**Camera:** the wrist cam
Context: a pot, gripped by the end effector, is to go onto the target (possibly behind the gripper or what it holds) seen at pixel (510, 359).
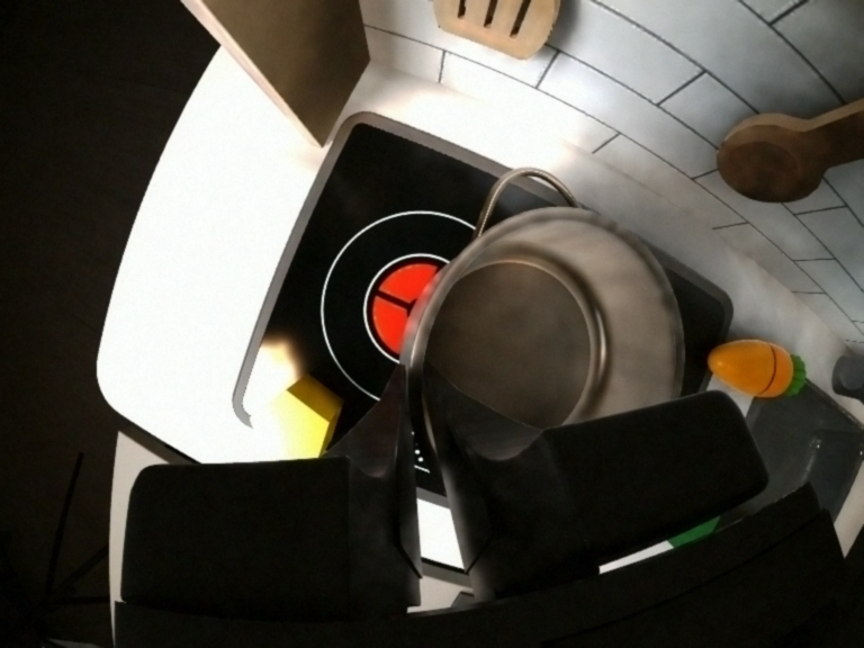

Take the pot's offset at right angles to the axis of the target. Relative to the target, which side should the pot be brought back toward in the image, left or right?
Right
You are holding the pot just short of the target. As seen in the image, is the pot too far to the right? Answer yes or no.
No
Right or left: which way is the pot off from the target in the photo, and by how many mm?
Left, 6.2 mm
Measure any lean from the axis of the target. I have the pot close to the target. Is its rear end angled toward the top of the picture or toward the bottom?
Top
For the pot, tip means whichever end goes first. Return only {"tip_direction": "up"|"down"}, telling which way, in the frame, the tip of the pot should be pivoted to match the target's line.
{"tip_direction": "up"}
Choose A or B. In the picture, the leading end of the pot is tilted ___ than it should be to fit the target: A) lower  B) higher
A
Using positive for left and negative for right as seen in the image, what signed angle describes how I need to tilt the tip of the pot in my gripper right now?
-13.4°
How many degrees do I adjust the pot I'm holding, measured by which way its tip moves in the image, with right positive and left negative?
13.4°
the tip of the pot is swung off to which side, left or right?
left
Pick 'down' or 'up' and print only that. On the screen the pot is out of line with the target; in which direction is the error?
up
